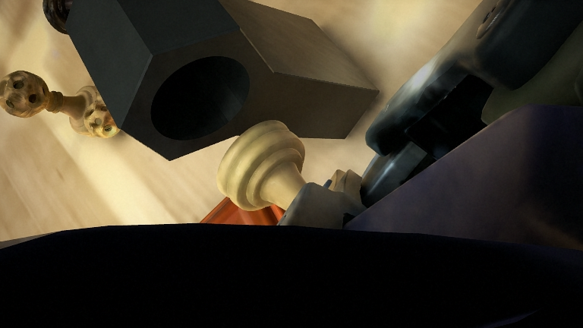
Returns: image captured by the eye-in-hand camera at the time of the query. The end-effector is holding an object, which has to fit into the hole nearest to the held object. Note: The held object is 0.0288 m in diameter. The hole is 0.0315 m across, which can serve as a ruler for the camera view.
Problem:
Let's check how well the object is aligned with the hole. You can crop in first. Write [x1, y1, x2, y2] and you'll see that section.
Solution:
[130, 0, 360, 230]
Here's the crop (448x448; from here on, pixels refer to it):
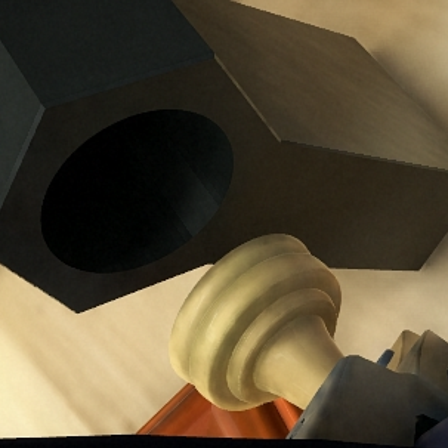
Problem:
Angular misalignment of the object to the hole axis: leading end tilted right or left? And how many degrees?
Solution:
11° left
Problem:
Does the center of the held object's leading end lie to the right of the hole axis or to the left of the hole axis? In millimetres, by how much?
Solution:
2.8 mm right
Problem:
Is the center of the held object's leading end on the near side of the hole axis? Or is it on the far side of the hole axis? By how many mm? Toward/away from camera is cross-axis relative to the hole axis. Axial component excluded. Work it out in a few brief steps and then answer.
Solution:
Leading end at x=240, y=309, hole at x=141, y=195
Gap along the axis ≈ 14.7 mm
Pushed straight in, it lands at x=198, y=248
Its miss has a component of 75.2 px to the far side
Scale that way ≈ 4.0 px/mm
Offset = 75.2 / 4.0 = 18.8 mm
Final answer: 18.8 mm to the far side
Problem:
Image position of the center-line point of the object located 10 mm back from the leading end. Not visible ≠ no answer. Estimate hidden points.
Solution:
x=281, y=345
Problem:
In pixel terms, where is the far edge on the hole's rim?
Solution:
x=178, y=248
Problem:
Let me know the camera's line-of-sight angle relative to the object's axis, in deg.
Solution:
57
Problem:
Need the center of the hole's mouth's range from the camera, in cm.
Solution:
15.8 cm
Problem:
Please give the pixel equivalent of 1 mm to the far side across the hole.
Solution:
4.4
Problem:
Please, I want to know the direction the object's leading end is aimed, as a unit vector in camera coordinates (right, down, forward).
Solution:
[-0.66, -0.57, 0.49]
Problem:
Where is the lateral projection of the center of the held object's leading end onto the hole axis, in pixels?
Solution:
x=185, y=260
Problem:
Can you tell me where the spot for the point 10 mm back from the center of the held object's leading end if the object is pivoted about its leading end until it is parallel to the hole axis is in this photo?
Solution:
x=271, y=353
